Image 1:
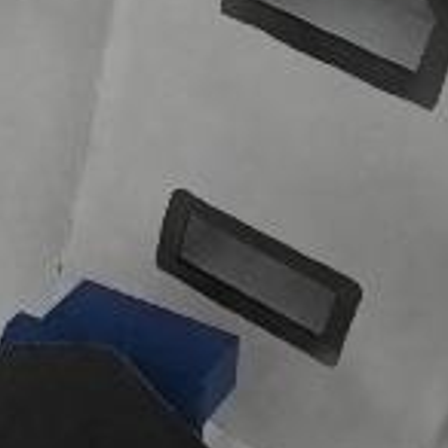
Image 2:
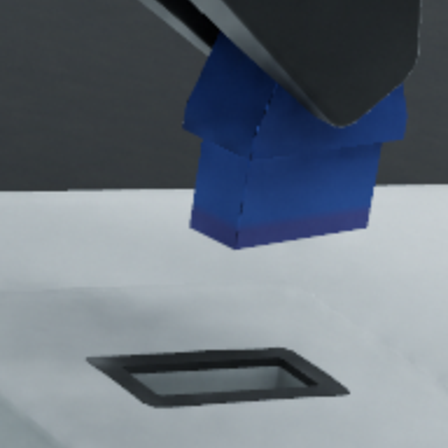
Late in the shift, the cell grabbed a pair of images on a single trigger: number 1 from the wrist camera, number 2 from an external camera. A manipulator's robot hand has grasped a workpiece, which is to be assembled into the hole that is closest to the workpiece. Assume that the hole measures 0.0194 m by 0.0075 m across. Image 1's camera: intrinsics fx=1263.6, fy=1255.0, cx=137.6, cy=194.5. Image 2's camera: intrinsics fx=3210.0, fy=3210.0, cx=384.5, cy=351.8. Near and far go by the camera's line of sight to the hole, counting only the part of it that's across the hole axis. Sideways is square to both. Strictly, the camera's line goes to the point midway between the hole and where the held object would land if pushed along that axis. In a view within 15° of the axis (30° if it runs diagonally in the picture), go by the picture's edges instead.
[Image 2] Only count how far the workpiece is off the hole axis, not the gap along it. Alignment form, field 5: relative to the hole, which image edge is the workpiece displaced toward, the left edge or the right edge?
Right edge
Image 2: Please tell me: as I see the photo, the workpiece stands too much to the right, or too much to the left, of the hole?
Too much to the right
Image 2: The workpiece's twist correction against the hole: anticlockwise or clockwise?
The twist correction is clockwise.
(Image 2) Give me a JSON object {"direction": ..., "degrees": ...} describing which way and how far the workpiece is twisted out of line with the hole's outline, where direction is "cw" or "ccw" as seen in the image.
{"direction": "ccw", "degrees": 11}
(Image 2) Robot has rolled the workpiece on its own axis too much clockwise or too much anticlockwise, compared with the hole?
anticlockwise
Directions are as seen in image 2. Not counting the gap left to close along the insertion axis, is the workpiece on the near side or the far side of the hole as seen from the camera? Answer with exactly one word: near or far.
far
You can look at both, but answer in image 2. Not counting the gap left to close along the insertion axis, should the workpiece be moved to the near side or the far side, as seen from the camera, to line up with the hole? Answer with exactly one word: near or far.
near
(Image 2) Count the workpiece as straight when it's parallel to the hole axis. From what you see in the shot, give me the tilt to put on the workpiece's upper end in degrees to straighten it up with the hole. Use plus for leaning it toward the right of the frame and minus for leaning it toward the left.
2°
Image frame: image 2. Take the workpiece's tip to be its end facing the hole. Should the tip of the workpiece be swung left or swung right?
It should be swung left.
